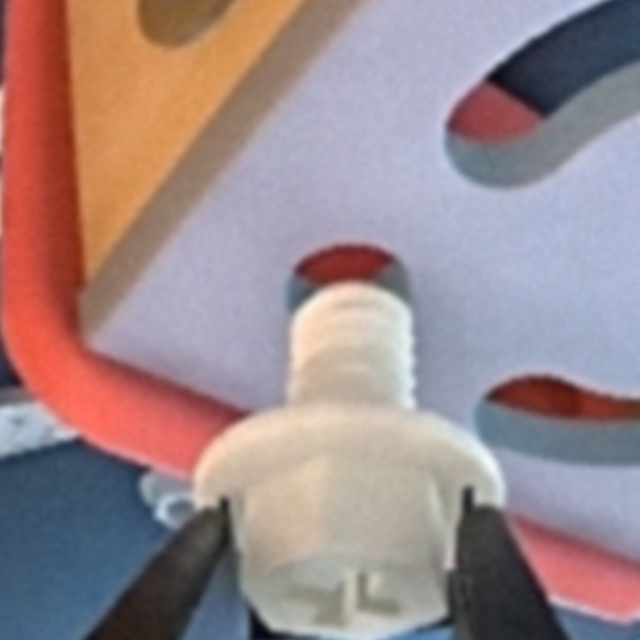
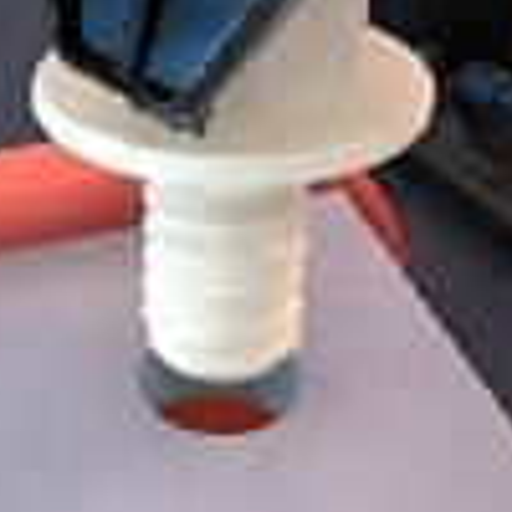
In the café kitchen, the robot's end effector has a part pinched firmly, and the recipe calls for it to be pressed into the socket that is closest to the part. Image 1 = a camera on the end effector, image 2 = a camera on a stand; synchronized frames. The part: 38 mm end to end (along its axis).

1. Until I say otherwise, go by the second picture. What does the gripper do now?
Swing the part's back end 8° toward the viewer, pivoting on its leading end. Move the part 1 mm away from the viewer. Then guide it straight in.
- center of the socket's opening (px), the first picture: [348, 291]
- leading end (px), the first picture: [356, 311]
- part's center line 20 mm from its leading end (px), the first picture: [353, 450]
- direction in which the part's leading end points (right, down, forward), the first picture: [0.01, -0.79, 0.61]
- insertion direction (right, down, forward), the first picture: [-0.11, -0.74, 0.66]
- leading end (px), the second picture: [220, 351]
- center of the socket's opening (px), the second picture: [218, 377]
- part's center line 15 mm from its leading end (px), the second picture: [225, 207]
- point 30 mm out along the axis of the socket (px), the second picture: [226, 105]
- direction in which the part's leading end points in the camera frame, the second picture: [0.05, 0.85, 0.52]
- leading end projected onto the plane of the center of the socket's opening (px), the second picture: [219, 382]
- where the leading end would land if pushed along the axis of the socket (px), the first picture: [352, 288]
